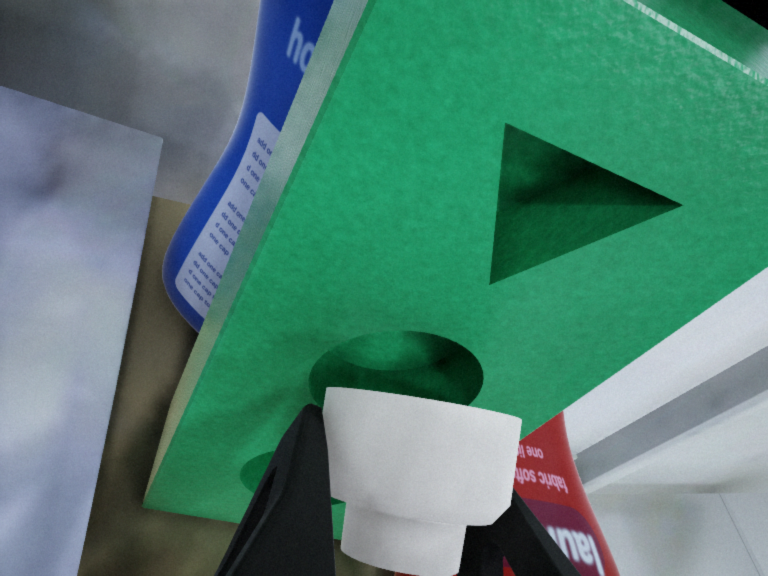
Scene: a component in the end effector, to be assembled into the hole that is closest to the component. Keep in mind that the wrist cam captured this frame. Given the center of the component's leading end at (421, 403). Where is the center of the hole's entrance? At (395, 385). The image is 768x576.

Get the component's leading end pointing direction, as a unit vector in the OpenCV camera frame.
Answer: [0.17, -0.96, 0.24]
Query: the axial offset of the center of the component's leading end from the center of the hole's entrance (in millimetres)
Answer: 13.6
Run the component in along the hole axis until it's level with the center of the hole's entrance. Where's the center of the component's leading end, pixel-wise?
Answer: (419, 355)
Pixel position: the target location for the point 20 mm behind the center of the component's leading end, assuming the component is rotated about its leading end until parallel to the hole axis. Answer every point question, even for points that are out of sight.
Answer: (425, 488)
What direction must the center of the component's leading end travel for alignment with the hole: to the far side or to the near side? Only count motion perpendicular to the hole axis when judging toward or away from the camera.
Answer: far side
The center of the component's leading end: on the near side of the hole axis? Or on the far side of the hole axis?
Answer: near side
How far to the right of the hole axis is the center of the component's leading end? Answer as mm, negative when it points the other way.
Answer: 6.4
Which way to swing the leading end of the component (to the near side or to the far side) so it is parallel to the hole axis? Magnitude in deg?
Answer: 27.4 degrees to the far side
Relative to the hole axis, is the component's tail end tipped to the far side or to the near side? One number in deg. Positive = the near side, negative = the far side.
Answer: -27.4
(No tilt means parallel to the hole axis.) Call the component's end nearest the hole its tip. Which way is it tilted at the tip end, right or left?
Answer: right
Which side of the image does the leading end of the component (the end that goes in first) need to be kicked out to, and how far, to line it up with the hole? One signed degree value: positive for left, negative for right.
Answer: 10.8°
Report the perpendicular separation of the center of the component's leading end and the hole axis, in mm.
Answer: 15.1
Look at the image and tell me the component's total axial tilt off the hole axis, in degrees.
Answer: 29.3
